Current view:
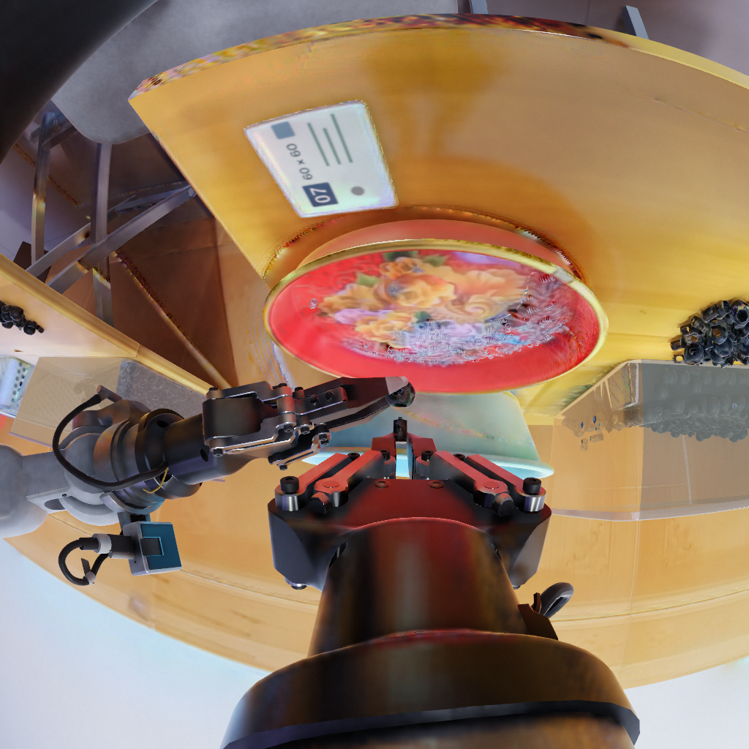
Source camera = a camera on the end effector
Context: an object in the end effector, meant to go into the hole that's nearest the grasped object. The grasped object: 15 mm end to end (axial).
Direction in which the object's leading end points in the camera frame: [0.02, -0.95, 0.31]
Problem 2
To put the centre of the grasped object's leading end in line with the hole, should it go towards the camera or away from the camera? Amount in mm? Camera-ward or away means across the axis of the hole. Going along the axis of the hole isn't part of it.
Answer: Can't tell exactly from this view: probably between 10 mm towards and 2 mm away. A closer look or another angle would help.
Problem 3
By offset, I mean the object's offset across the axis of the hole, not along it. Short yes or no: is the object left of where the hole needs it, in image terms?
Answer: No
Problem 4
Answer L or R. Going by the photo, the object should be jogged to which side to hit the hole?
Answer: L
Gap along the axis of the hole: 6 mm
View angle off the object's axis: 78°
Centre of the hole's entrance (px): [399, 405]
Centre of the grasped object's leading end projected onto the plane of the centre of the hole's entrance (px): [401, 407]
